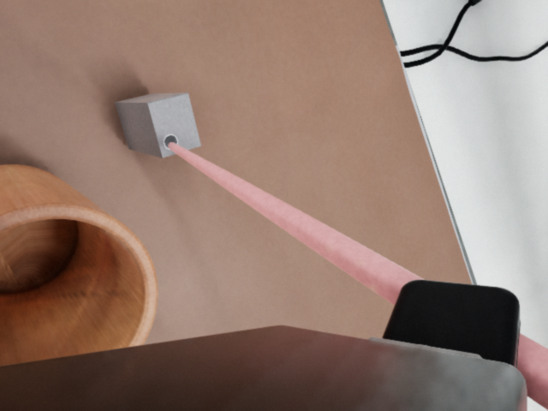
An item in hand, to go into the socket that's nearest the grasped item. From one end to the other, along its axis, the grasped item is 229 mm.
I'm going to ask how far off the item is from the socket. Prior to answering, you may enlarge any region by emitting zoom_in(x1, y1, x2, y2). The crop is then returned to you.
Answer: zoom_in(100, 90, 200, 190)
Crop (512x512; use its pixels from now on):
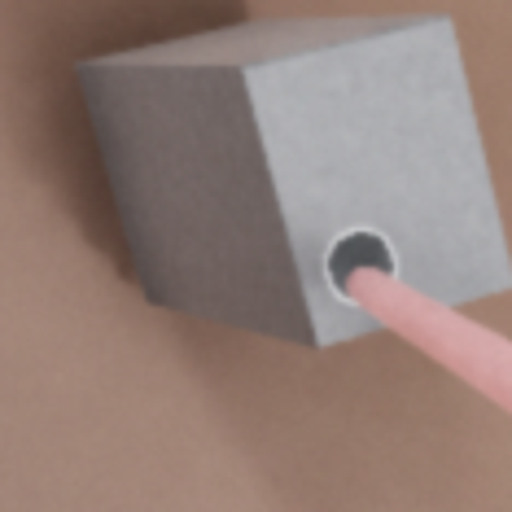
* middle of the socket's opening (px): (361,266)
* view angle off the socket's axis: 22°
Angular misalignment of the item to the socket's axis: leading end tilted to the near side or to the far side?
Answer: far side
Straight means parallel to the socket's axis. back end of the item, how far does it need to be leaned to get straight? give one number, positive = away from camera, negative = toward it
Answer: +4°
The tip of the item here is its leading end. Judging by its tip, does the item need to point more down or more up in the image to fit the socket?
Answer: down
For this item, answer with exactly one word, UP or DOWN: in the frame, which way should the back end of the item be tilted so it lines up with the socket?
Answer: UP
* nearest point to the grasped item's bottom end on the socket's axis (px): (364,267)
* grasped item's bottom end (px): (359,282)
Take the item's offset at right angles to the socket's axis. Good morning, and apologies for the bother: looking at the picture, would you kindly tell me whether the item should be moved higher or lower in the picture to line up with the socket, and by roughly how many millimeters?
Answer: Higher, by 2 mm
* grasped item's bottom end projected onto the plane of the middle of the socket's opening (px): (356,281)
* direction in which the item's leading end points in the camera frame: [-0.48, -0.29, 0.83]
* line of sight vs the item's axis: 20°
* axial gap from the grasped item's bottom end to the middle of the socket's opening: 0.1 cm
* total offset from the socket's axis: 0.2 cm
